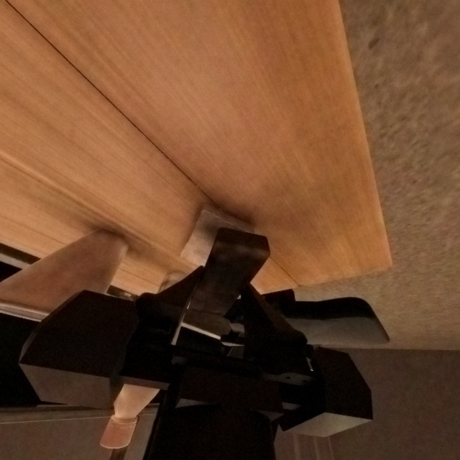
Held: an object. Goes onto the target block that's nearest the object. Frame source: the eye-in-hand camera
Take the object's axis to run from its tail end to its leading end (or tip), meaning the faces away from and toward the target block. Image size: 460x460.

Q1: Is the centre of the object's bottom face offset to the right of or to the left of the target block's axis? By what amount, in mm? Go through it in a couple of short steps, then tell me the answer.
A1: Leading end at [224, 269], target block at [211, 248]
Gap along the axis ≈ 31.7 mm
Pushed straight on, it lands at [227, 249]
Its miss has a component of 15.8 px to the right
Scale that way ≈ 0.7 px/mm
Offset = 15.8 / 0.7 = 22.6 mm
Answer: 22.6 mm right
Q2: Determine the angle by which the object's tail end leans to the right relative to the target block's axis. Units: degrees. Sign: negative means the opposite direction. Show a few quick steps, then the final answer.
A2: Leading end at [224, 269]
20 mm back along its center line: [222, 283]
If it were straight, that would be at [221, 285]
The difference has a component of 0.3 px to the right
At about 0.88 px/mm, that's 0.3 / 0.88 = 0.3 mm
Its tail end leans asin(0.3 / 20) = 1° that way, so its leading end points to the left
Answer: 1
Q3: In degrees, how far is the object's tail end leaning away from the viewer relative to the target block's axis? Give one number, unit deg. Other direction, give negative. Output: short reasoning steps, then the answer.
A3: If it were straight, the object would be seen about 61° from end-on
It's seen about 49° from end-on
Its tail end leans 61 - 49 = 12° toward the viewer, so its leading end points away from the viewer
Answer: -12
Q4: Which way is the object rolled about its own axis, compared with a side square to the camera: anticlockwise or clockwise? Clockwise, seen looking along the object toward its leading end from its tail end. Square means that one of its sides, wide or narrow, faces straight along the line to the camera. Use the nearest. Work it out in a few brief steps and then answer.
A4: Across its leading end, its midline runs from [204, 263] to [242, 275]
Square to the camera, that would run from [204, 267] to [243, 272]
So it's rolled about 14° clockwise
Answer: Clockwise
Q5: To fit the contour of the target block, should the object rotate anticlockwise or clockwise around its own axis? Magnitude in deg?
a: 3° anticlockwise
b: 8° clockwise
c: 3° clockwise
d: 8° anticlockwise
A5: b
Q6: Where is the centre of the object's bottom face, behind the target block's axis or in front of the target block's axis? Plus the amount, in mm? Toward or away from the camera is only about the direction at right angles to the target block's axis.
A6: Hard to tell from this view: probably between 14.0 mm in front and 4.0 mm in front. I'd look again from closer, or from another side.
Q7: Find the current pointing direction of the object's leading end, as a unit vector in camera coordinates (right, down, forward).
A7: [0.06, -0.54, 0.84]
